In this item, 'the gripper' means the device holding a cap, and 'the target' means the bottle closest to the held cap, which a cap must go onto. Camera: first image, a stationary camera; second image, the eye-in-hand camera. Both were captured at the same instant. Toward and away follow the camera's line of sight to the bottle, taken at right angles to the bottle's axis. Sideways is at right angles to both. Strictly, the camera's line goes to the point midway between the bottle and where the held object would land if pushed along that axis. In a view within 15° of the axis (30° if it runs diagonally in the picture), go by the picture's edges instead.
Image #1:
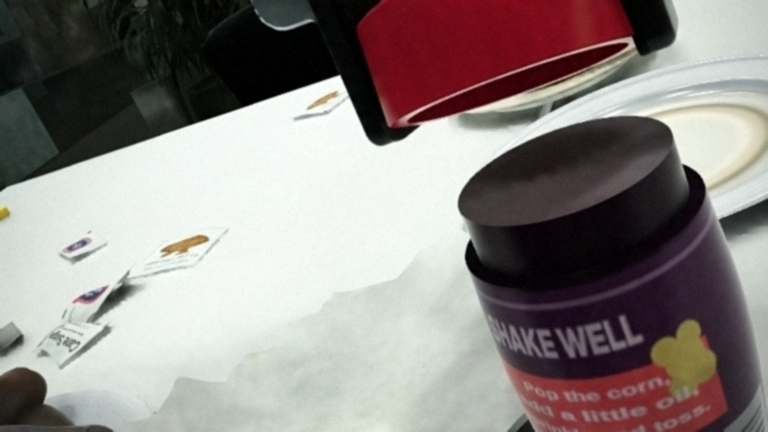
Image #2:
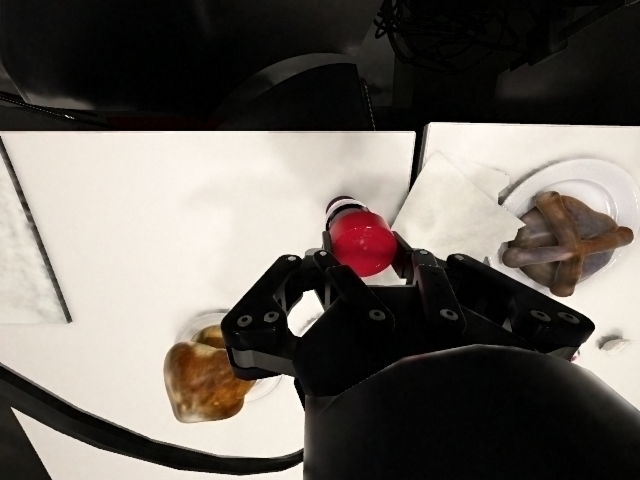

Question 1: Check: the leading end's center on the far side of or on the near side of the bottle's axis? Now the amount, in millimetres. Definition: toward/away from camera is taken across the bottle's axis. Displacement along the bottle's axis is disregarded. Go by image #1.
1 mm to the far side
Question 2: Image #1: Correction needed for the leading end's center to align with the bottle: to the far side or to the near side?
near side
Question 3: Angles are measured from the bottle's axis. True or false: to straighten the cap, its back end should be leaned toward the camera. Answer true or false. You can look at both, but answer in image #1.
true
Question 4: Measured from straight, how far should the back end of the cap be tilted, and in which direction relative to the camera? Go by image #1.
21°, toward the camera
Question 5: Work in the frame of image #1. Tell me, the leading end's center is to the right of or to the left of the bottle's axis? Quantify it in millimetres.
3 mm left
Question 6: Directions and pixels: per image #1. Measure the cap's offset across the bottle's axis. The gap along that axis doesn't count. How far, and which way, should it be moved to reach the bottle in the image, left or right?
3 mm right
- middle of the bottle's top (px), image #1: [560, 167]
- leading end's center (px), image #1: [515, 85]
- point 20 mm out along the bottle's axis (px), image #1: [525, 71]
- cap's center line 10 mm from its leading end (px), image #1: [498, 33]
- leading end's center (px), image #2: [358, 238]
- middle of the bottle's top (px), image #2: [352, 231]
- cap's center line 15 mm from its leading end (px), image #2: [362, 250]
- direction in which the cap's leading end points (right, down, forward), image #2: [-0.03, -0.60, 0.80]
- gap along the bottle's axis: 18 mm
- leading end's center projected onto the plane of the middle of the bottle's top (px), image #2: [355, 232]
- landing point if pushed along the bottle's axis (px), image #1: [547, 169]
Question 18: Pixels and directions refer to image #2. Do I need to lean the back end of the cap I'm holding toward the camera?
Yes.
